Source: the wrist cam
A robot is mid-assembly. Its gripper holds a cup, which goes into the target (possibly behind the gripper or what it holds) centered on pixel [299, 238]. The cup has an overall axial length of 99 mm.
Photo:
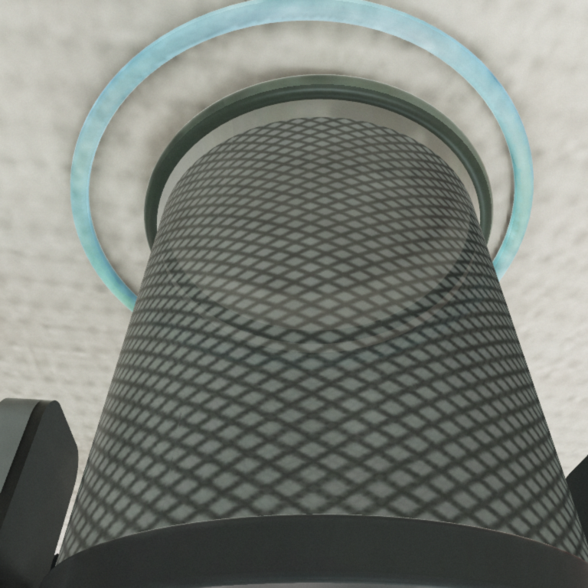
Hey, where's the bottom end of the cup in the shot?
(316, 232)
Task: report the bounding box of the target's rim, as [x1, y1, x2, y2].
[83, 18, 518, 364]
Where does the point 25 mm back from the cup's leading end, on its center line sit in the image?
(318, 301)
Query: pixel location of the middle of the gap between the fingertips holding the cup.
(331, 419)
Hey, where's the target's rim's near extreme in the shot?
(294, 16)
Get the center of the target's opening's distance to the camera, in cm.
16.4 cm
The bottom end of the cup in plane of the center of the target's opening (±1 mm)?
No
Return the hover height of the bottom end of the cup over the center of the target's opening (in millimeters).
8
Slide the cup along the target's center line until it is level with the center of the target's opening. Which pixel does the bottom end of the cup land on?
(316, 214)
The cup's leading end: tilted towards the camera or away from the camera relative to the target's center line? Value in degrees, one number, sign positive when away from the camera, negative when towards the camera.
-1
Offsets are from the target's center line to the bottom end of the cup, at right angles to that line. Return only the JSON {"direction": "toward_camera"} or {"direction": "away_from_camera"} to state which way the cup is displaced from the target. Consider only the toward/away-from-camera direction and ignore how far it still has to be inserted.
{"direction": "toward_camera"}
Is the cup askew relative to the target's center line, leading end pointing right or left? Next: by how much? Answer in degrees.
0 deg
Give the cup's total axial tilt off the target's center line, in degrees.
1
